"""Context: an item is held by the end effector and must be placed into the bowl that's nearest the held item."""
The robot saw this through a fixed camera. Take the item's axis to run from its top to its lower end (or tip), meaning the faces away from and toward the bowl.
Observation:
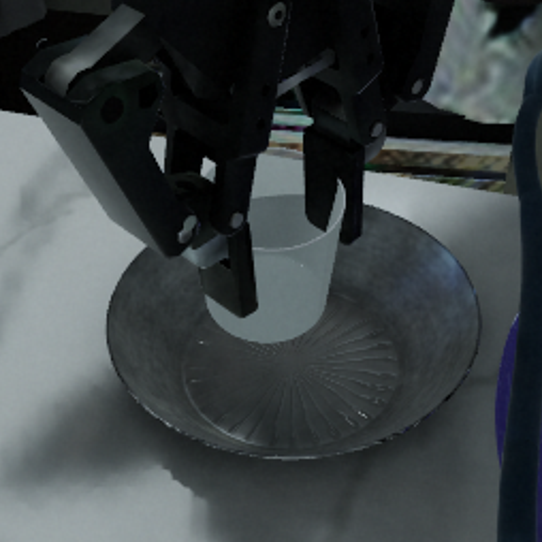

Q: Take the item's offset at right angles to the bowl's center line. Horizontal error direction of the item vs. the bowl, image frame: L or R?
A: L
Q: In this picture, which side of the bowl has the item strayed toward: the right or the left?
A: It has strayed toward the left.
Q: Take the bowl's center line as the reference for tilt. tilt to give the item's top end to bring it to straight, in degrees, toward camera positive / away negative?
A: -5.7°
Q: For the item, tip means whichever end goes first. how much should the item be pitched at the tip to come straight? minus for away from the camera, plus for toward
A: +5.7°
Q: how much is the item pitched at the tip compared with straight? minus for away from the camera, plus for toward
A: -5.7°
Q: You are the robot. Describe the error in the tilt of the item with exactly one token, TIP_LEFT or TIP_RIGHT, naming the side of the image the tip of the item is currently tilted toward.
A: TIP_LEFT
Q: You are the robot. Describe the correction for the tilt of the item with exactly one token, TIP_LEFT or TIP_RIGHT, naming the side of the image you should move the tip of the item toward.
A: TIP_RIGHT
